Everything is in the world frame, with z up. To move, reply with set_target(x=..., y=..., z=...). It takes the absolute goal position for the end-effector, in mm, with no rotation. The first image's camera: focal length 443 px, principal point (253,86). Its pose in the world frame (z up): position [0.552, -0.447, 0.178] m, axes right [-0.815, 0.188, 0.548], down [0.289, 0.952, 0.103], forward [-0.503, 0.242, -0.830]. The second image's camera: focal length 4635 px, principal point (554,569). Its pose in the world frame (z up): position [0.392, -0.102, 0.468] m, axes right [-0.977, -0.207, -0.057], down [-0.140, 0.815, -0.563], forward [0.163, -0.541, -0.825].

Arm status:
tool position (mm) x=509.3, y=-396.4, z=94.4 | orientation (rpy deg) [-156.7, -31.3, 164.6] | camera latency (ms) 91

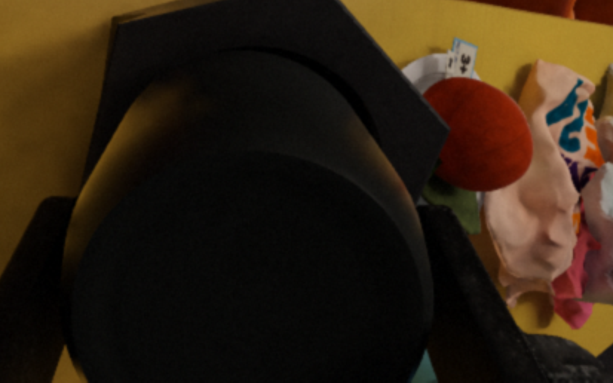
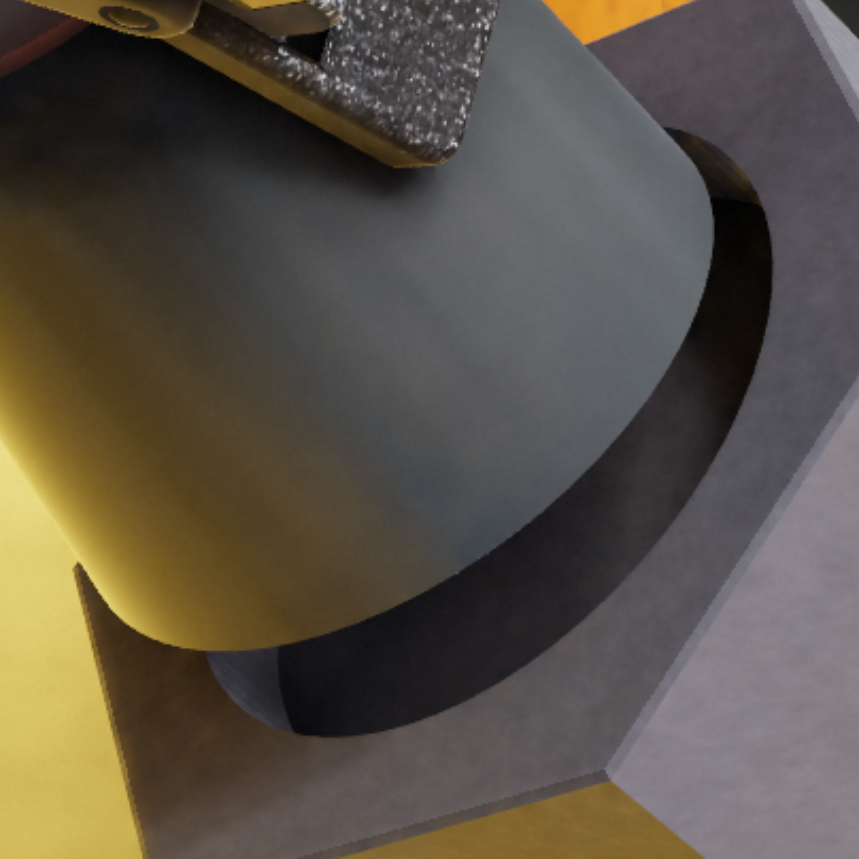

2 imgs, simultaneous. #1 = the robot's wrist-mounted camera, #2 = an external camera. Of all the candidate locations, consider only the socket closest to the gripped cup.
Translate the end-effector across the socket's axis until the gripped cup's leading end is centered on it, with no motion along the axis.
set_target(x=506.1, y=-395.5, z=96.7)
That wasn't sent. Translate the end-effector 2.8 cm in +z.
set_target(x=509.3, y=-396.4, z=122.4)
